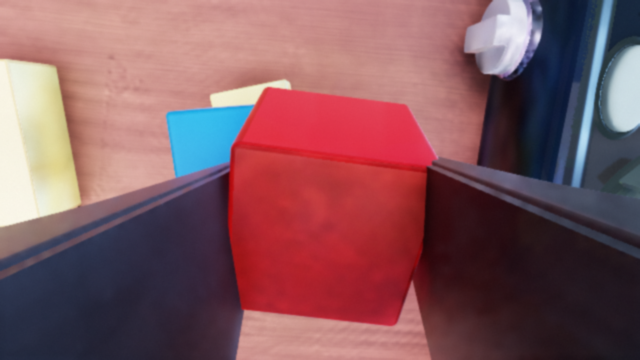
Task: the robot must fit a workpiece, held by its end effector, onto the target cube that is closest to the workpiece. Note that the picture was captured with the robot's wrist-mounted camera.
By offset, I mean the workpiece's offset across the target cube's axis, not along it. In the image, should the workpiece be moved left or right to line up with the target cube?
Left
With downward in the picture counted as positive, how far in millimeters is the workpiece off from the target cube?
-2.5 mm
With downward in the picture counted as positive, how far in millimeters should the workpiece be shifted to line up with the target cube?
+2.5 mm
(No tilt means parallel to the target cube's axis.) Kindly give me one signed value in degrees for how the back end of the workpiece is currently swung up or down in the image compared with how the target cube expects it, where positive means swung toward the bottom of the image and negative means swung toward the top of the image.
+16°
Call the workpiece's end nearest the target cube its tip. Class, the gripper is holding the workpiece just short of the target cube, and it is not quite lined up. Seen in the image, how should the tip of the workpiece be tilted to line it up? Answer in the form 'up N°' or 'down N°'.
down 16°
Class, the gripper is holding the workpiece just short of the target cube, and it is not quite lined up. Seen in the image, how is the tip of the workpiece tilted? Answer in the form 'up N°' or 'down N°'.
up 16°
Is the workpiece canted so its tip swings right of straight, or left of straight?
Right
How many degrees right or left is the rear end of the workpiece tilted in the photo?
3° left.
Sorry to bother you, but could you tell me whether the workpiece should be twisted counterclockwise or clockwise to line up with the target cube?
Counterclockwise
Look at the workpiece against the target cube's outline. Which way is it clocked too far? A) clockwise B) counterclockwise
A
